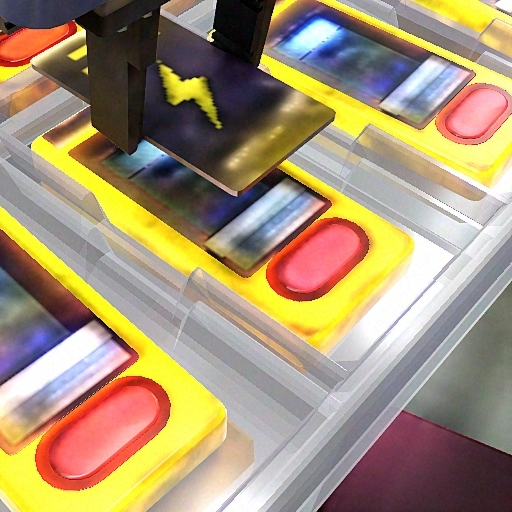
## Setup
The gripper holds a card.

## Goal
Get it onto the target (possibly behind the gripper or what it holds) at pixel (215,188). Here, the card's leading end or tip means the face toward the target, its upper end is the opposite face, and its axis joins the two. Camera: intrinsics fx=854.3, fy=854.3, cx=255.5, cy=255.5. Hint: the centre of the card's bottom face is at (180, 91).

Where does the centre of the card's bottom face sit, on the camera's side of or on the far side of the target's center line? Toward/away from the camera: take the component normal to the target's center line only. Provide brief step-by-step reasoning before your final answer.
Leading end at (180, 91), target at (215, 188)
Gap along the axis ≈ 34.3 mm
Pushed straight on, it lands at (183, 170)
Its miss has a component of 18.7 px away from the camera
Scale that way ≈ 2.05 px/mm
Offset = 18.7 / 2.05 = 9.1 mm
=> Far side
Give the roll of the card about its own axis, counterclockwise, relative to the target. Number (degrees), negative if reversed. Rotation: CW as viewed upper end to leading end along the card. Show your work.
Across its leading end, its midline runs from (84, 34) to (290, 156)
Matched to the target, that would run from (86, 33) to (288, 157)
So it's rolled about 1° counterclockwise
=> 1
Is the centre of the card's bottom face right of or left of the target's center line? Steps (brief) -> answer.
Leading end at (180, 91), target at (215, 188)
Gap along the axis ≈ 34.3 mm
Pushed straight on, it lands at (183, 170)
Its miss has a component of 31.9 px left
Scale that way ≈ 2.93 px/mm
Offset = 31.9 / 2.93 = 10.9 mm
=> Left
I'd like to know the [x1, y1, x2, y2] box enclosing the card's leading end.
[28, 5, 338, 198]
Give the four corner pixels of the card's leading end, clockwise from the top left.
(28, 66), (135, 5), (338, 117), (237, 198)
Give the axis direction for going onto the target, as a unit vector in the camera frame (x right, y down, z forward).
[-0.04, 0.65, 0.76]
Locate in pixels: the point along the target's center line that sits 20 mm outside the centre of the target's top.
(215, 144)
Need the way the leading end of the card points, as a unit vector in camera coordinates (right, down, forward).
[-0.05, 0.65, 0.75]
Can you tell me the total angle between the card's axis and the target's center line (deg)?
1
